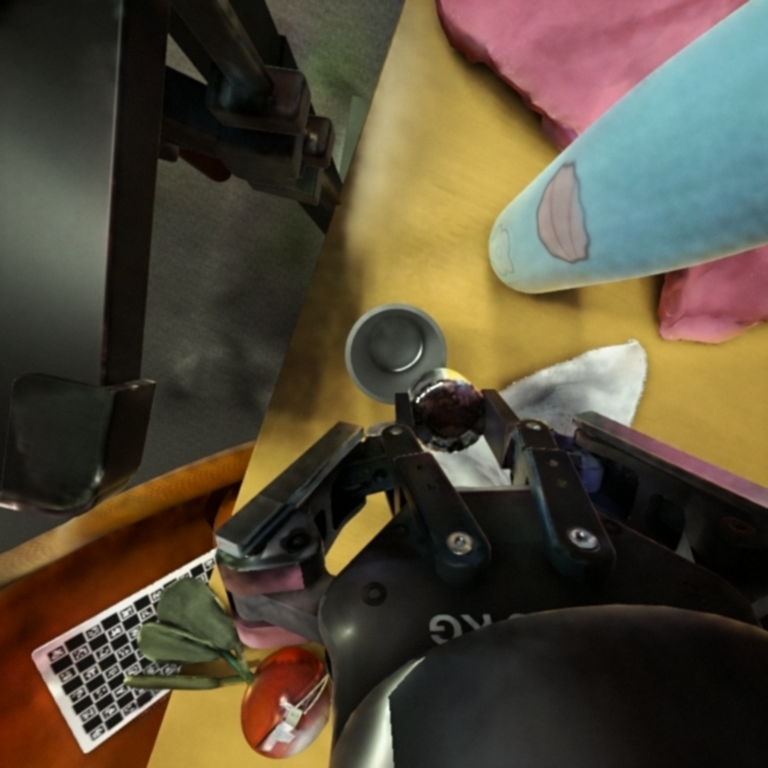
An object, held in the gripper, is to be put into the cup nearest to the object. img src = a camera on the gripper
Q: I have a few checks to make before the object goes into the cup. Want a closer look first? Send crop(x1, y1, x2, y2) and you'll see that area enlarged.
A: crop(300, 340, 620, 660)
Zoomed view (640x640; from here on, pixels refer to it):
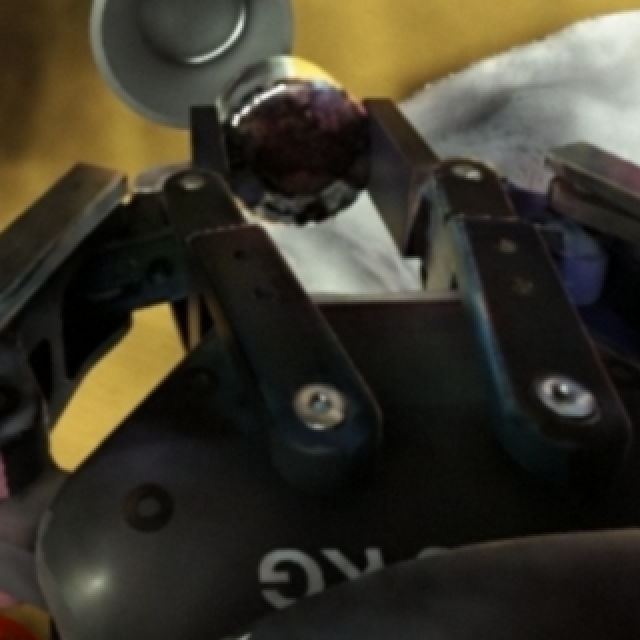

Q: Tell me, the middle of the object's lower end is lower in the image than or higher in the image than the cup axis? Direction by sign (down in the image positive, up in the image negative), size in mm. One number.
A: +24.7

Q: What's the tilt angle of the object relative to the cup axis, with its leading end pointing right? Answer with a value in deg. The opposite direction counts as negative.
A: 0

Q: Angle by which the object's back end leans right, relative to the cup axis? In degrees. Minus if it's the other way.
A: 0

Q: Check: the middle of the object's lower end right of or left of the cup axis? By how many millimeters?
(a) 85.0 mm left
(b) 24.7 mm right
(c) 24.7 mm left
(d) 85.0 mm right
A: b

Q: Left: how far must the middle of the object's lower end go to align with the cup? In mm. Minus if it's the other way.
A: +24.7

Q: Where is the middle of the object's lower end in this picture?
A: [279, 122]

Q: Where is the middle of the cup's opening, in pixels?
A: [191, 31]

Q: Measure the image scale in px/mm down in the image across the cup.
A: 3.5

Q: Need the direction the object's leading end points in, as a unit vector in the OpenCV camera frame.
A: [0.03, -0.21, 0.98]

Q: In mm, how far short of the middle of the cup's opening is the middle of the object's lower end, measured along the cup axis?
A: Unclear from nearly end-on: about 0 to 16 mm. A look from the side would settle it.

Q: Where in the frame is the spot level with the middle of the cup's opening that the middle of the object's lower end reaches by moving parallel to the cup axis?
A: [276, 116]

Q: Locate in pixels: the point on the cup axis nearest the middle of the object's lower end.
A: [192, 34]

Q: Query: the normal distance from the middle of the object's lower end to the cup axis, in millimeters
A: 34.9
